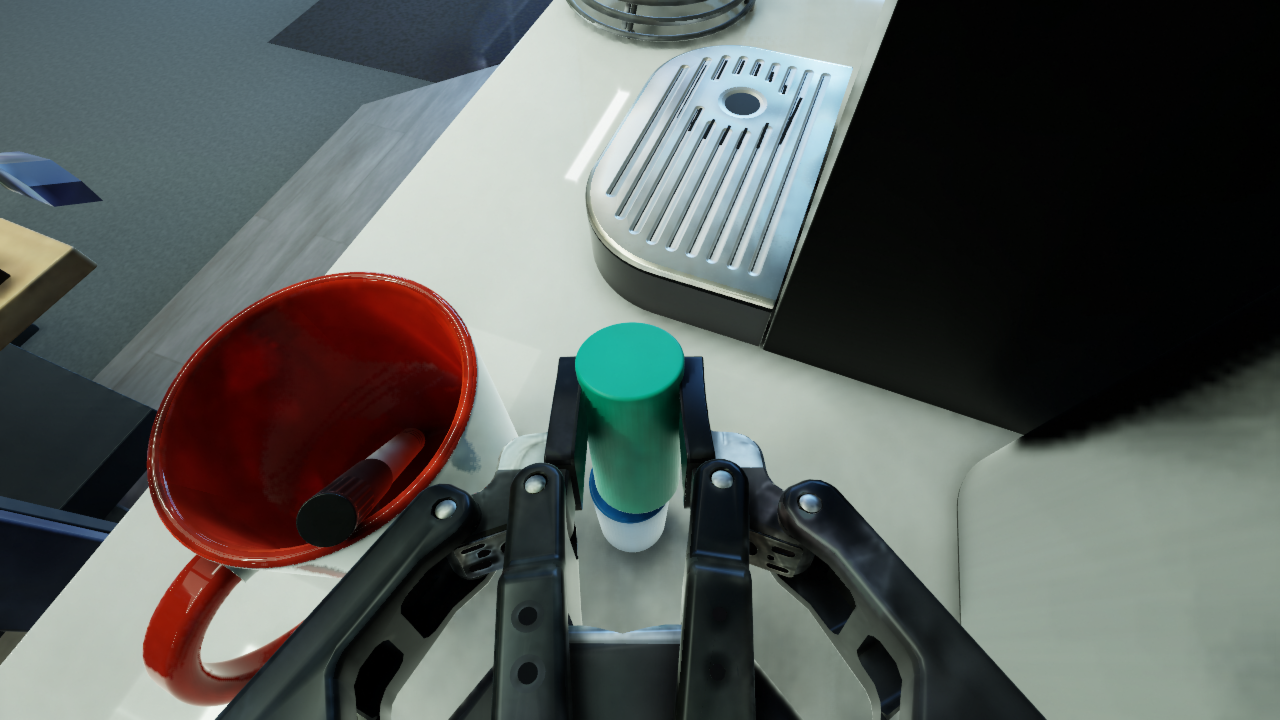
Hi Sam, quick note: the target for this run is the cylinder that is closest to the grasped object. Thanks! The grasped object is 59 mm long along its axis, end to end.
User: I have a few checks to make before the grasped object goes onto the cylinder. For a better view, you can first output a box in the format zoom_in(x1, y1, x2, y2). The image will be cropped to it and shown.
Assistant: zoom_in(480, 340, 740, 600)
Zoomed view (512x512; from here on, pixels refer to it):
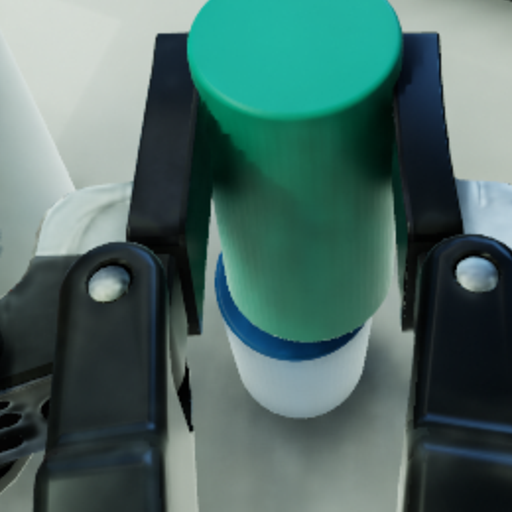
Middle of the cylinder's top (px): x=296, y=276
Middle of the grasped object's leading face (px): x=309, y=267
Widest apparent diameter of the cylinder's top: 165 px
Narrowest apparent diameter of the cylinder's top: 159 px
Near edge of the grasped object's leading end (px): x=314, y=344
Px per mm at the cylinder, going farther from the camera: 5.5
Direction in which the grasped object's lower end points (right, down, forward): [0.03, 0.69, 0.72]
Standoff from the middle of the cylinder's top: 4.2 mm
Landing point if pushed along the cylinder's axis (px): x=310, y=274
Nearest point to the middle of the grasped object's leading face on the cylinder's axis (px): x=295, y=269

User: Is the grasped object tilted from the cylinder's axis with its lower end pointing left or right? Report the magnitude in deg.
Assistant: 0 deg

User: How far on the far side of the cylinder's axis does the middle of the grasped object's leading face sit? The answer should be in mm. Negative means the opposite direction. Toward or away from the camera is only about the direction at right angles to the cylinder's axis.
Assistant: 0.2

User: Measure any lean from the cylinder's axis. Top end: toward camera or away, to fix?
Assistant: toward

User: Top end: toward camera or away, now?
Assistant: away
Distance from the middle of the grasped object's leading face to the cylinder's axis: 2.6 mm
